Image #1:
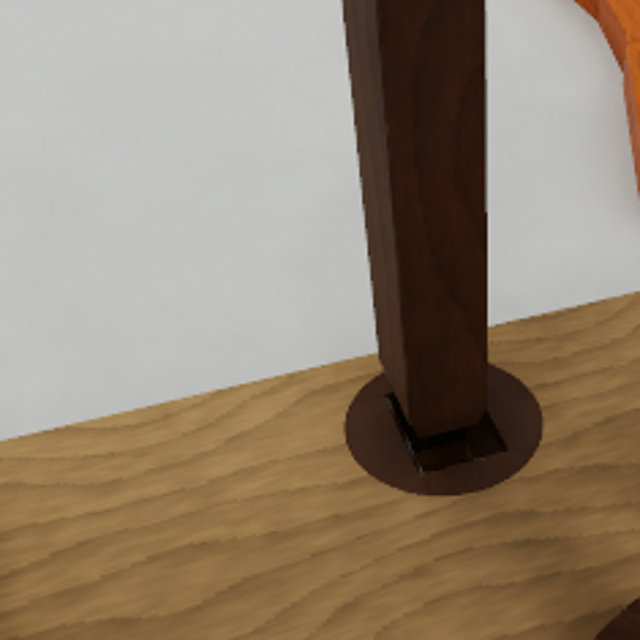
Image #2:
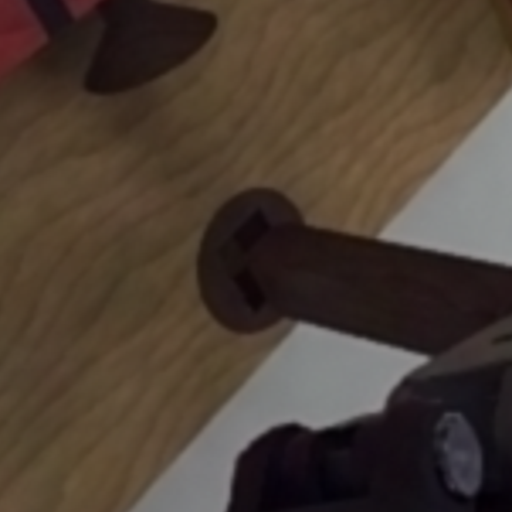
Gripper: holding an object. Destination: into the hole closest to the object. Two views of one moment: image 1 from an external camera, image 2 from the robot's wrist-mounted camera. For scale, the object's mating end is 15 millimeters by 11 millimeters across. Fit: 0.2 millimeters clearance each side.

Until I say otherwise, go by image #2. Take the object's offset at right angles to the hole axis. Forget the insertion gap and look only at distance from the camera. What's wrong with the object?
Too far from the camera.
